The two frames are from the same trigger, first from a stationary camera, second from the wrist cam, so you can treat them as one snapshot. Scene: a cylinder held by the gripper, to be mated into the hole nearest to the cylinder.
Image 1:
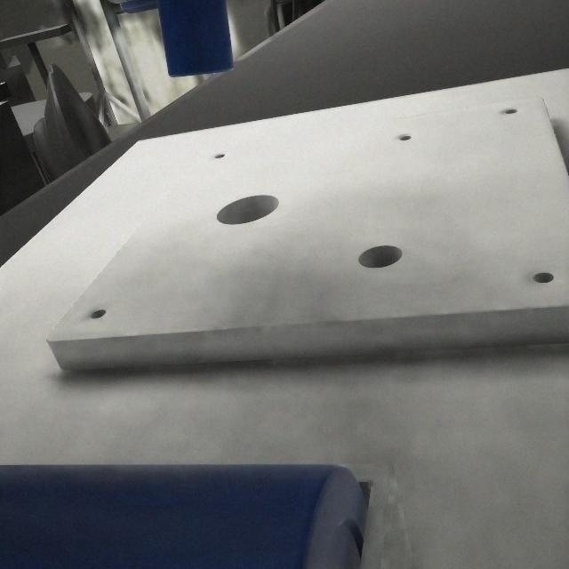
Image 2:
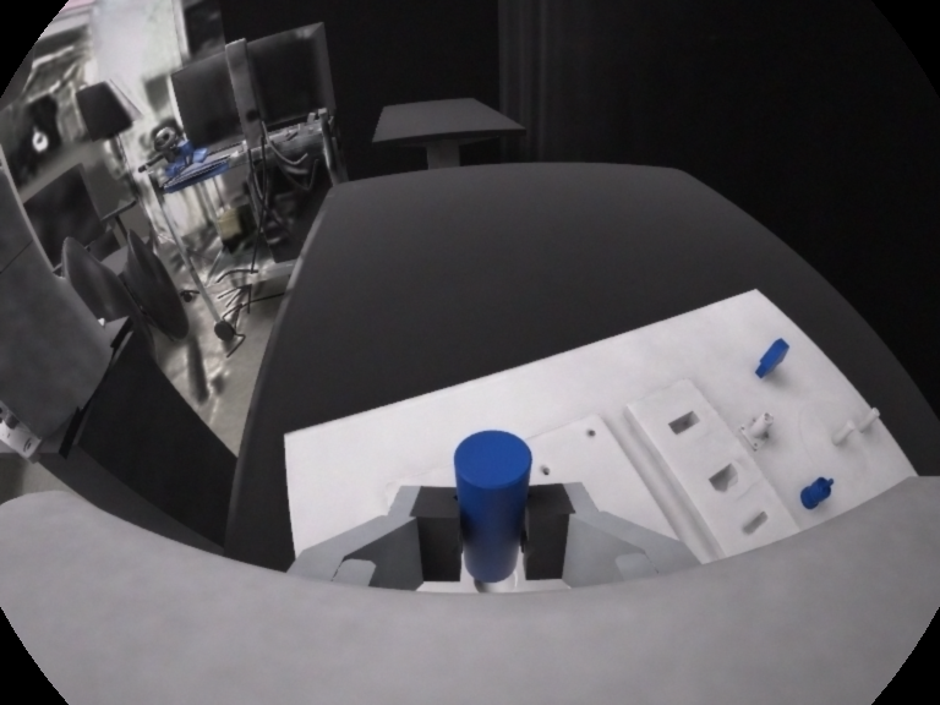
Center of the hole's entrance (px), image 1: (247, 208)
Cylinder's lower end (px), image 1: (201, 73)
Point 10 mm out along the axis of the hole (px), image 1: (237, 173)
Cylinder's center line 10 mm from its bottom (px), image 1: (195, 28)
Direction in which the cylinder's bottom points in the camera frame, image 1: [0.10, 0.94, 0.33]
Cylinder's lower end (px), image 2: (490, 560)
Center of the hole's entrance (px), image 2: (495, 578)
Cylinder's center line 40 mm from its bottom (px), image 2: (492, 483)
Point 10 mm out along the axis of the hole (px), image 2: (496, 574)
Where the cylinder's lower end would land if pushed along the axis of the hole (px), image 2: (489, 578)
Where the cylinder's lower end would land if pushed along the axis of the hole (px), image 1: (241, 208)
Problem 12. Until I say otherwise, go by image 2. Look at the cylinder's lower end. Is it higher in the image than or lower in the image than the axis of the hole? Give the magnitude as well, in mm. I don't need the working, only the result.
Higher, 0.2 mm
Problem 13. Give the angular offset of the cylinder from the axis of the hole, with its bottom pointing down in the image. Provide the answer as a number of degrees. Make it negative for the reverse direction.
13
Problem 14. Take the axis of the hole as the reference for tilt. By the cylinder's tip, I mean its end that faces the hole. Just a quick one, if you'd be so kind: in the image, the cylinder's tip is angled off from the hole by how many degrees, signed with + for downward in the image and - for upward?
+13°
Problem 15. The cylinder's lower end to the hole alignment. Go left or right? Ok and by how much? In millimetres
Right, 2.4 mm
